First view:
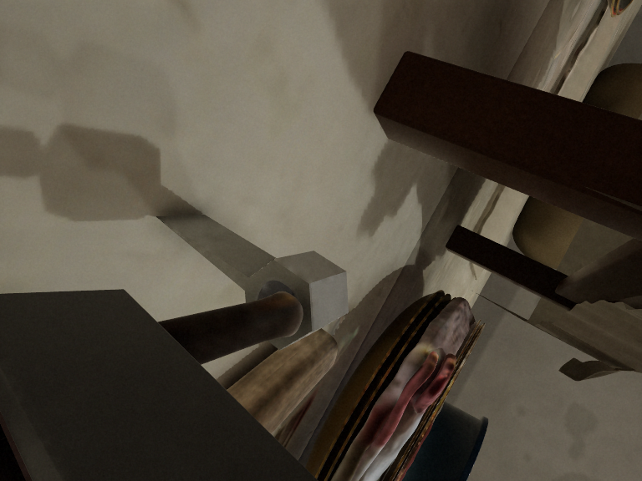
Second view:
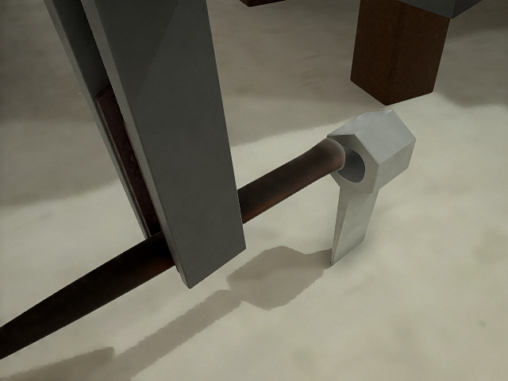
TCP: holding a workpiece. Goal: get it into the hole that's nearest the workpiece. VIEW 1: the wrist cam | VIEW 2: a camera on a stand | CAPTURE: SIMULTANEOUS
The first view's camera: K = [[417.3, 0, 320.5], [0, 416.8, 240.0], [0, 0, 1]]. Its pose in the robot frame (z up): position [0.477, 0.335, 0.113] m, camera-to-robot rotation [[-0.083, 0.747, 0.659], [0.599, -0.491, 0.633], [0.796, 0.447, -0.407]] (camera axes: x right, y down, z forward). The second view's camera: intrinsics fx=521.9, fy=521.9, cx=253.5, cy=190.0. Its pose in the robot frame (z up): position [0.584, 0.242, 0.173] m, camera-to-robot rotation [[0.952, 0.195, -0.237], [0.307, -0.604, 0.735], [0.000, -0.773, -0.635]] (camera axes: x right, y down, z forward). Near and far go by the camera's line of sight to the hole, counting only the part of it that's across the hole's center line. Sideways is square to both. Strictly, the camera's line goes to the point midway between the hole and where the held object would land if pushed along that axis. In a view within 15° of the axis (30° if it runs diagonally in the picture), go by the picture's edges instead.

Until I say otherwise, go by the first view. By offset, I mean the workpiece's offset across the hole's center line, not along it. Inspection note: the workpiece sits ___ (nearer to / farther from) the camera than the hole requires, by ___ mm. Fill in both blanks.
Nearer to, 6 mm
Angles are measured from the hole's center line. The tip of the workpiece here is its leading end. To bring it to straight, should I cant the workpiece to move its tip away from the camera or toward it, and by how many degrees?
Tip toward the camera, 2°
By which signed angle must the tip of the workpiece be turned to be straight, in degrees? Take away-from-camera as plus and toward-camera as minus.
-2°
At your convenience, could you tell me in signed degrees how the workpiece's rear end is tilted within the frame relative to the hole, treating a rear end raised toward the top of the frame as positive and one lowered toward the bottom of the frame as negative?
+4°
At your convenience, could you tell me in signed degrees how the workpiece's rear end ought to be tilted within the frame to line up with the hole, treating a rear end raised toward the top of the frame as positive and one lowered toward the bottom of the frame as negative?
-4°
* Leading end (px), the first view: x=286, y=313
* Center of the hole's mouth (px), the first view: x=276, y=305
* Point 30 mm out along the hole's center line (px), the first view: x=198, y=334
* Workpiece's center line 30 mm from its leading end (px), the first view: x=204, y=337
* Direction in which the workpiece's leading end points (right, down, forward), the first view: [0.48, -0.01, 0.88]
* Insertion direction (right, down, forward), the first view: [0.49, -0.08, 0.87]
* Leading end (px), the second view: x=335, y=152
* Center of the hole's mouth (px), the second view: x=349, y=164
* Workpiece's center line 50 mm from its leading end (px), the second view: x=219, y=218
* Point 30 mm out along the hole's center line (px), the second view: x=291, y=203
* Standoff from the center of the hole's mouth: 0.005 m
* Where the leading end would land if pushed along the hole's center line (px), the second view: x=344, y=146
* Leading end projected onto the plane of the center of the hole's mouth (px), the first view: x=297, y=308
